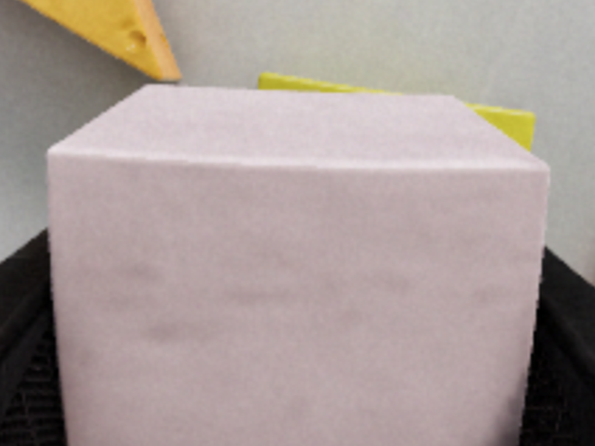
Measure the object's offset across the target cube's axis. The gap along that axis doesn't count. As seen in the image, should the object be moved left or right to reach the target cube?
Right
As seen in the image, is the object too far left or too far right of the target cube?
Too far left
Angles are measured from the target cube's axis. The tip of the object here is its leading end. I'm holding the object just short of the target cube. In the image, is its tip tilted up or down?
Up
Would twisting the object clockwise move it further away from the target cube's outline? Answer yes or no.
No
